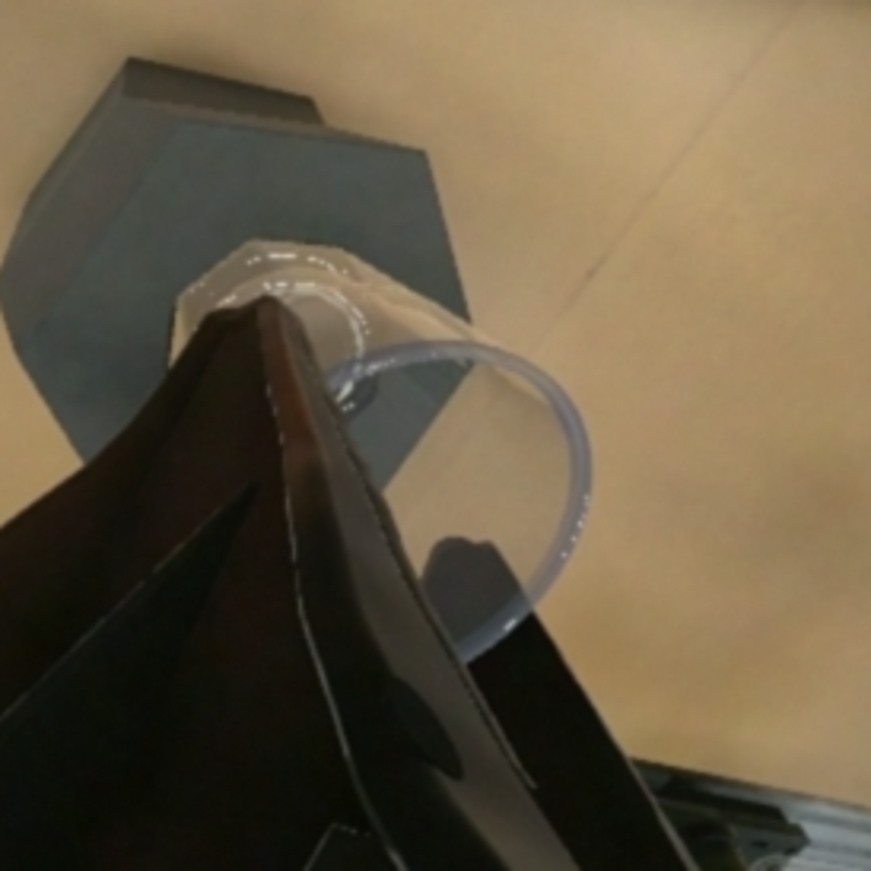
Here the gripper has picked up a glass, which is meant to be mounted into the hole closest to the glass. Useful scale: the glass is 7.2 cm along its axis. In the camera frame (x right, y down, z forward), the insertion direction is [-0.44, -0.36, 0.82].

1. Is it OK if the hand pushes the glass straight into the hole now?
Not yet. Tilt the glass's rear end 6.7° to the right and 4.5° toward the top of the picture, pivoting on its leading end. Shift the glass 0.0043 m to the right and 0.0074 m toward the bottom of the picture. Then push it straight in.
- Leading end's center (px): (275, 340)
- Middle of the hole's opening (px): (282, 357)
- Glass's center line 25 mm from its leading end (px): (309, 393)
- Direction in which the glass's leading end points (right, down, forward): [-0.33, -0.45, 0.83]
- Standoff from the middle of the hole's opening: 0.0072 m
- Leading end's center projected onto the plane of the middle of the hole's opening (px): (264, 330)
